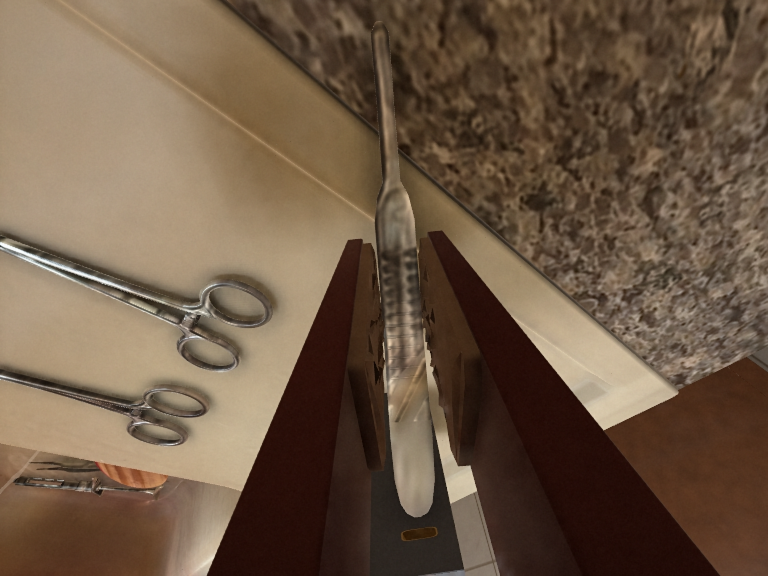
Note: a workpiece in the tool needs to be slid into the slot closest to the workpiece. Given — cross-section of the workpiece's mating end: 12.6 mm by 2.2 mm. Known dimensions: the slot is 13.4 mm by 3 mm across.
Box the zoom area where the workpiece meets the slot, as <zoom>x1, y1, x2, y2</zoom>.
<zoom>320, 406, 490, 576</zoom>
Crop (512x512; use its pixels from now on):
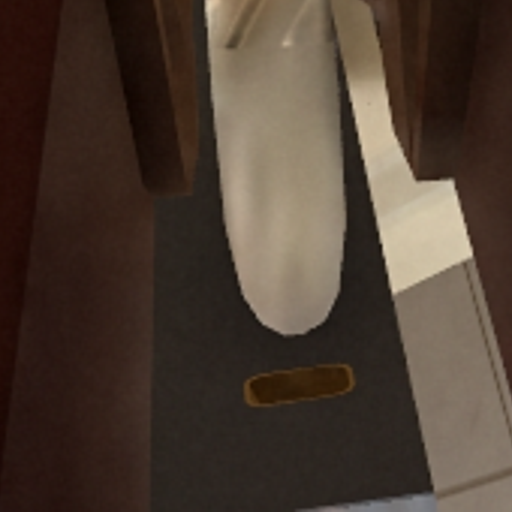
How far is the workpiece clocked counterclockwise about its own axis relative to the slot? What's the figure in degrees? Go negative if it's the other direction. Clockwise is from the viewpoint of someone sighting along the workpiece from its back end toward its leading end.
-3
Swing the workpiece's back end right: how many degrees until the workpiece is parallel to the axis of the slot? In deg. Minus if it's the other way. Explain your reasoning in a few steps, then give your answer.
Leading end at (293, 329)
30 mm back along its center line: (277, 119)
If it were straight, that would be at (247, 221)
The difference has a component of 33.7 px right
At about 10.4 px/mm, that's 33.7 / 10.4 = 3.2 mm
Its back end leans asin(3.2 / 30) = 6° that way, so its leading end points left
So: -6
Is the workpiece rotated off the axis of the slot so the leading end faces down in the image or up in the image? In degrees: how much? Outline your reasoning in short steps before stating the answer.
Leading end at (293, 329)
30 mm back along its center line: (277, 119)
If it were straight, that would be at (247, 221)
The difference has a component of 106.9 px up in the image
At about 11.37 px/mm, that's 106.9 / 11.37 = 9.4 mm
Its back end leans asin(9.4 / 30) = 18° that way, so its leading end points down in the image
So: 18° down
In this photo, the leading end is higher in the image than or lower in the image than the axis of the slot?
Lower
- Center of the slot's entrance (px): (298, 384)
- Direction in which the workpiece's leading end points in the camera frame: [0.09, 0.95, 0.31]
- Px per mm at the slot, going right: 7.5
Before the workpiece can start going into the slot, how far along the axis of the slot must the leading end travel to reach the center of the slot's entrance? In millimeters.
Hard to tell from nearly end-on: roughly 20 to 37 mm. A look from the side would help.
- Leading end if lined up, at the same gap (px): (263, 309)
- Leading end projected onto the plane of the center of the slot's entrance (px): (324, 402)
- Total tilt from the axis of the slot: 19°
